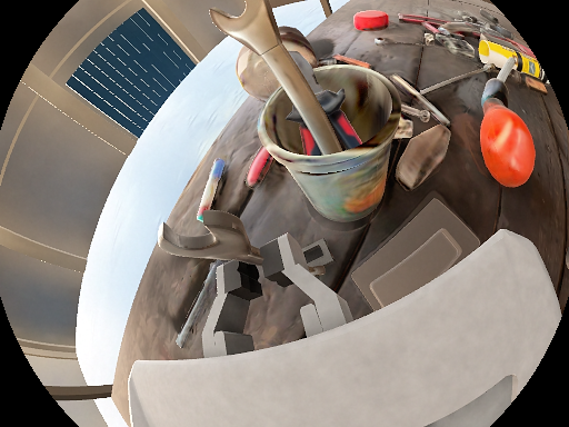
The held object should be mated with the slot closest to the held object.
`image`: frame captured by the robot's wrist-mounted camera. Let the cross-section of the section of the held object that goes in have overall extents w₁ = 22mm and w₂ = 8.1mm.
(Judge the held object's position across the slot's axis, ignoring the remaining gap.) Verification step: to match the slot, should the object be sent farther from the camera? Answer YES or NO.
YES

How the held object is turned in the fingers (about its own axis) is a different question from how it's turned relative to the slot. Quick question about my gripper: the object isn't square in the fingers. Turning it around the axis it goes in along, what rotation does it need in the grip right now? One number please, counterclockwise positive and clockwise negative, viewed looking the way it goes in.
9°

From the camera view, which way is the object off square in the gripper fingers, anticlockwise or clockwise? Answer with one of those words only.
clockwise

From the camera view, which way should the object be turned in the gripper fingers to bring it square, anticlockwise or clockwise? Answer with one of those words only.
anticlockwise

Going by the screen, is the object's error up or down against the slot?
The error is down on the screen.

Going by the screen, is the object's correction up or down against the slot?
The correction is up on the screen.

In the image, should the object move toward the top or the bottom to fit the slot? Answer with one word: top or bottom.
top

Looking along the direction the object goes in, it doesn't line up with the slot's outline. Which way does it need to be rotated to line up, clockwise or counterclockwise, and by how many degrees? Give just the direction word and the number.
counterclockwise 9
